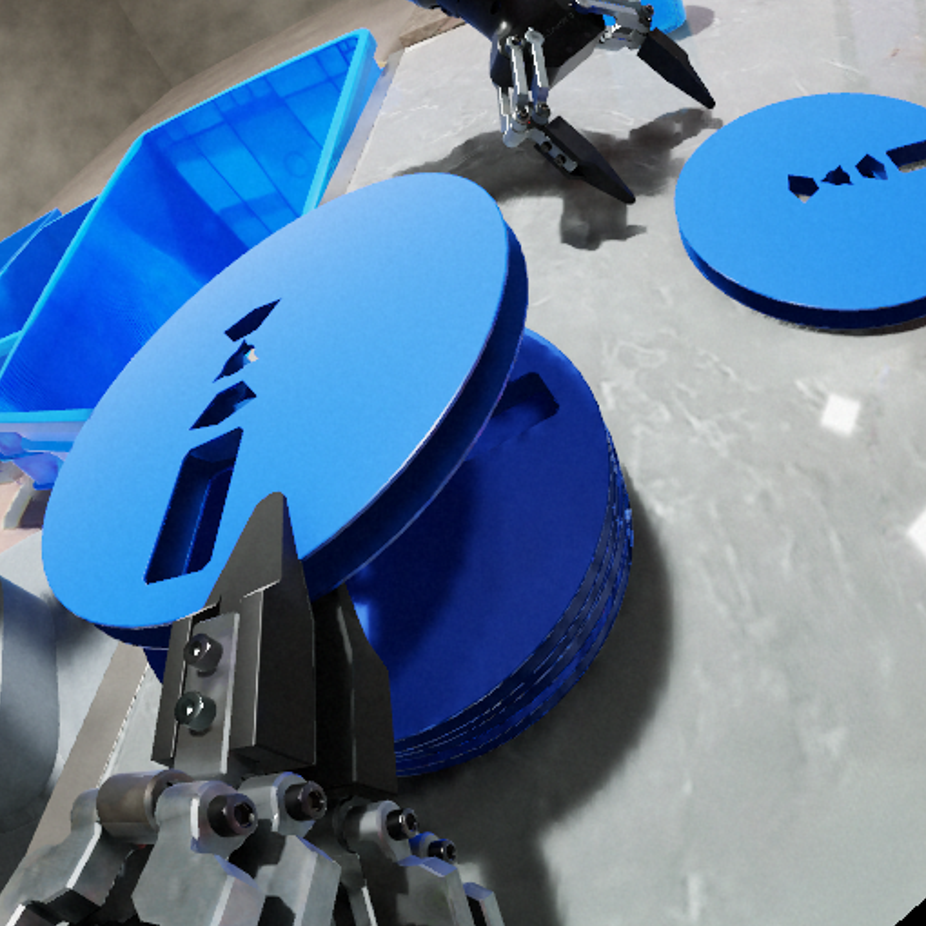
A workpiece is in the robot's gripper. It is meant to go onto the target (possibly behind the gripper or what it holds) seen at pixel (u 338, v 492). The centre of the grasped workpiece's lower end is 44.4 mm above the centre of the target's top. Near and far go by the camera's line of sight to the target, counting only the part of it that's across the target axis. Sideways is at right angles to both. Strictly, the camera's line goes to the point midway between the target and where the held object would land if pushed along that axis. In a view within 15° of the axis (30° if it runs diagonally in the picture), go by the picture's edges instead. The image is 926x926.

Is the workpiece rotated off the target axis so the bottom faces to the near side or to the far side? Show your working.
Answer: If it were straight, the workpiece would be seen about 57° from end-on
It's seen about 64° from end-on
Its upper end leans 64 - 57 = 7° to the far side, so its bottom points to the near side
Final answer: Near side
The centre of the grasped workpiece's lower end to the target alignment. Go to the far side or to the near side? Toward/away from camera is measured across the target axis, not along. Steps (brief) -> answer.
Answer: Bottom at (261, 385), target at (338, 492)
Gap along the axis ≈ 44.4 mm
Pushed straight on, it lands at (328, 466)
Its miss has a component of 27.1 px to the far side
Scale that way ≈ 1.99 px/mm
Offset = 27.1 / 1.99 = 13.6 mm
Final answer: Near side
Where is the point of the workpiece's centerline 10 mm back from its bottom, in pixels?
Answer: (241, 363)
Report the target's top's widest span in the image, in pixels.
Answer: 523 px
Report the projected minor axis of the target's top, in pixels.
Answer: 391 px
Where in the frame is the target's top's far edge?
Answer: (249, 383)
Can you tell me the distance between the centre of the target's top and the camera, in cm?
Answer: 21.0 cm
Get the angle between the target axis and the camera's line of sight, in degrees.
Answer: 45°
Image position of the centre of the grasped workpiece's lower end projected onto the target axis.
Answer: (269, 411)
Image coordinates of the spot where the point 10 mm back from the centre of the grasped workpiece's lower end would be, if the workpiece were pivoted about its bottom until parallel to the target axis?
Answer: (244, 363)
